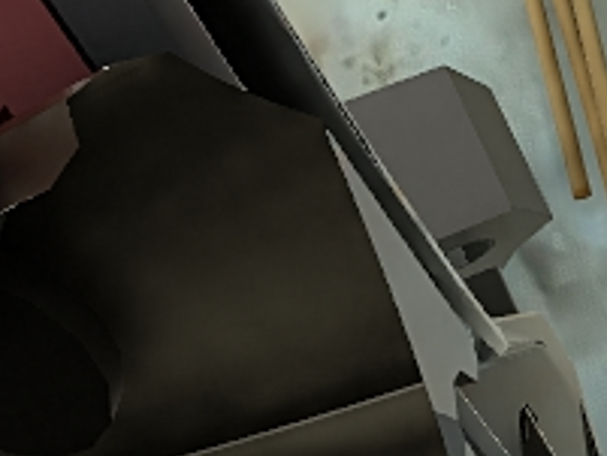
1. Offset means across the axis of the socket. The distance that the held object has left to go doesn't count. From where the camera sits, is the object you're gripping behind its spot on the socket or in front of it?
In front

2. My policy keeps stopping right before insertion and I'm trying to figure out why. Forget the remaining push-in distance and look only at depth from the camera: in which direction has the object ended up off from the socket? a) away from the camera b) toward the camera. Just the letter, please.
b

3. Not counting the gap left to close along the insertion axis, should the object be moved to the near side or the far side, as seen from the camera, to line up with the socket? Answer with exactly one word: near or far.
far

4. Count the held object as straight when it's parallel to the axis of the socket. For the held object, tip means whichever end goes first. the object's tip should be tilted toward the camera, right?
no
